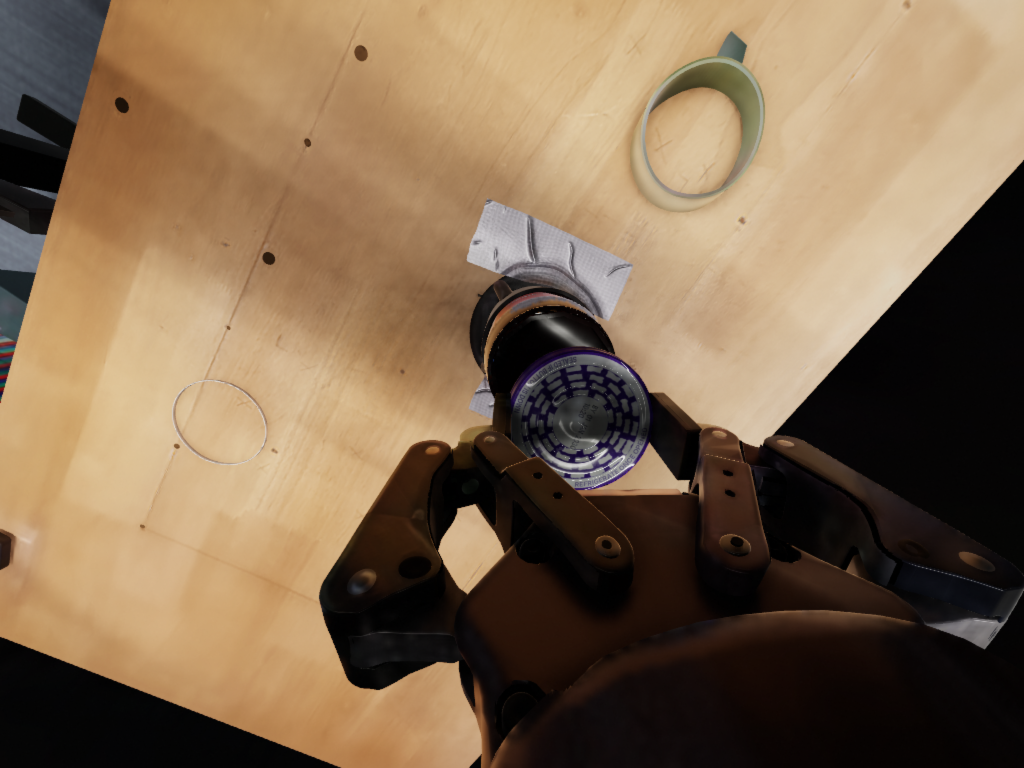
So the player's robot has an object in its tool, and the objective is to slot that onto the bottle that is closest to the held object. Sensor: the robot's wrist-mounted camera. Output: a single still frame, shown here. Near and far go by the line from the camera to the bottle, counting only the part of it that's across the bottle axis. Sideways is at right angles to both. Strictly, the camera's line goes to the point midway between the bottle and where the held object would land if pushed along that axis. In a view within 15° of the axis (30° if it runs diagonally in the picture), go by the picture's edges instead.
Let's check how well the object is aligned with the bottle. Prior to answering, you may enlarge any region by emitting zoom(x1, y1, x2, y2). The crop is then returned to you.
zoom(430, 280, 710, 560)
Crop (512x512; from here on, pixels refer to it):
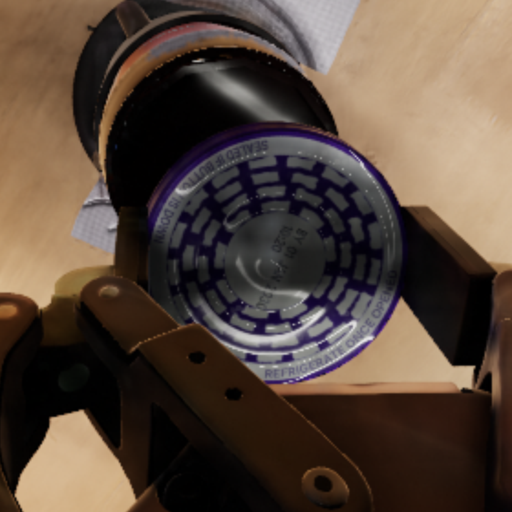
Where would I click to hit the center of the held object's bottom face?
[268, 252]
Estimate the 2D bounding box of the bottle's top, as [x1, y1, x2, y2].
[112, 59, 340, 281]
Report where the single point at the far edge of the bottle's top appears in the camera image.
[274, 271]
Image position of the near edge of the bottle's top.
[174, 70]
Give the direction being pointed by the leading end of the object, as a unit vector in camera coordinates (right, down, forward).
[-0.02, -0.20, 0.98]
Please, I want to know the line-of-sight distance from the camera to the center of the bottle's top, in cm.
17.1 cm
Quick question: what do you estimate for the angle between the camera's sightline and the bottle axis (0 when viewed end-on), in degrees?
16
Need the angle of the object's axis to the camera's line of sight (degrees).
20
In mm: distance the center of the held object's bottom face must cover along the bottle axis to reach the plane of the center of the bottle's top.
8 mm
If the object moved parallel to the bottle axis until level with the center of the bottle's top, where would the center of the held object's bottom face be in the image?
[262, 240]
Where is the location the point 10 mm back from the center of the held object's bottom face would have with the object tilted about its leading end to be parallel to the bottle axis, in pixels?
[276, 267]
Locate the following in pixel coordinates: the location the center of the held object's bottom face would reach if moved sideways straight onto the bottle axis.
[231, 184]
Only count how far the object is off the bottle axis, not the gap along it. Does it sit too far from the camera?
Yes.
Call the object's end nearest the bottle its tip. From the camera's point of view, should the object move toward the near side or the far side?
Toward the near side.
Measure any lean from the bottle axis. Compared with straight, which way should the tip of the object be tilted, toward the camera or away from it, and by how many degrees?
Toward the camera, 4°
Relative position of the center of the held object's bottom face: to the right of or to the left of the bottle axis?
Right
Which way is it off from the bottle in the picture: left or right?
Right
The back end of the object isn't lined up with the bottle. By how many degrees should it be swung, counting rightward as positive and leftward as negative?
-2°
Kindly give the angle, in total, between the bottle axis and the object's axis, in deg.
4
